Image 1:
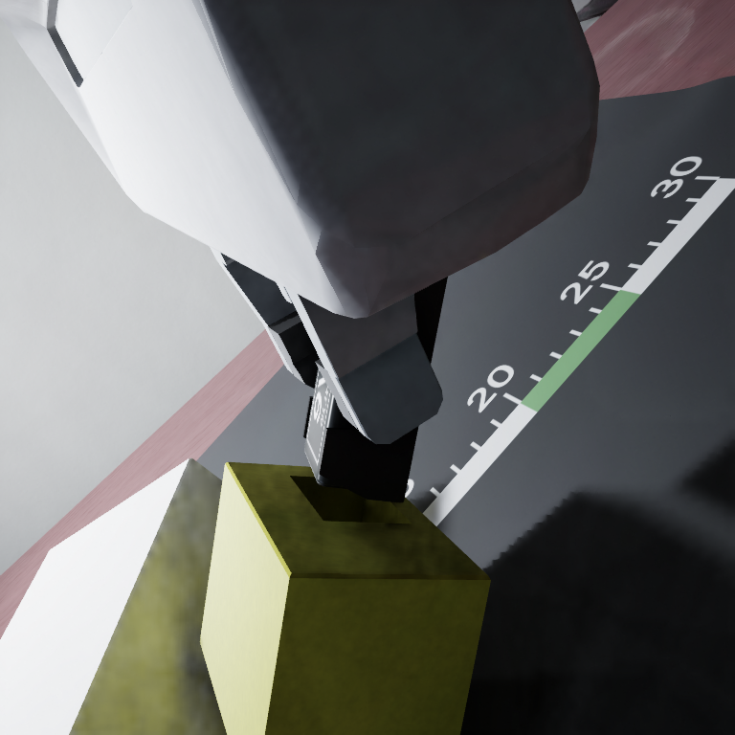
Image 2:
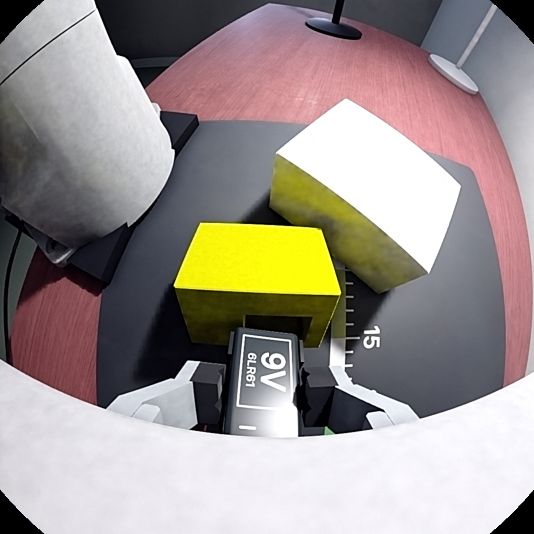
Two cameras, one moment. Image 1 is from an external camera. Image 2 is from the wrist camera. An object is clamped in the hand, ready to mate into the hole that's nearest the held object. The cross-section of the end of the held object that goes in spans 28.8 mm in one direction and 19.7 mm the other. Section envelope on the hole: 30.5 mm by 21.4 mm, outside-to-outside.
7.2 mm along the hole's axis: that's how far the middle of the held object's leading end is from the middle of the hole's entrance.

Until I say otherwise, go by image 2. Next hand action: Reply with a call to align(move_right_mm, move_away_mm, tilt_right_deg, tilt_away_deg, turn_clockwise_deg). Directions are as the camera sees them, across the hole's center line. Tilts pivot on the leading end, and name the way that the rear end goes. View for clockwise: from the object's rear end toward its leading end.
align(5.8, 3.0, 1, 0, -8)
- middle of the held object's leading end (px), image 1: (350, 477)
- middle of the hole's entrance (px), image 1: (347, 498)
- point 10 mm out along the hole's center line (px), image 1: (354, 458)
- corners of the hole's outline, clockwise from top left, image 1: (289, 475), (368, 479), (412, 523), (323, 520)
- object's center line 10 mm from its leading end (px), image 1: (357, 436)
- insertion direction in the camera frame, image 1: [-0.16, 0.97, 0.16]
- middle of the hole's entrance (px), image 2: (276, 330)
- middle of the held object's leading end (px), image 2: (263, 339)
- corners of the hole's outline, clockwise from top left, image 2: (242, 314), (312, 316), (304, 342), (243, 340)
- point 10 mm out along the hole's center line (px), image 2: (276, 348)
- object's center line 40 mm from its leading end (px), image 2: (259, 431)
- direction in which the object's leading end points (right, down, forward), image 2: [0.02, -0.65, 0.76]
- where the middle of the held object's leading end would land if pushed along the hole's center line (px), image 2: (263, 326)
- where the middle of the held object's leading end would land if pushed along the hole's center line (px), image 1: (345, 507)
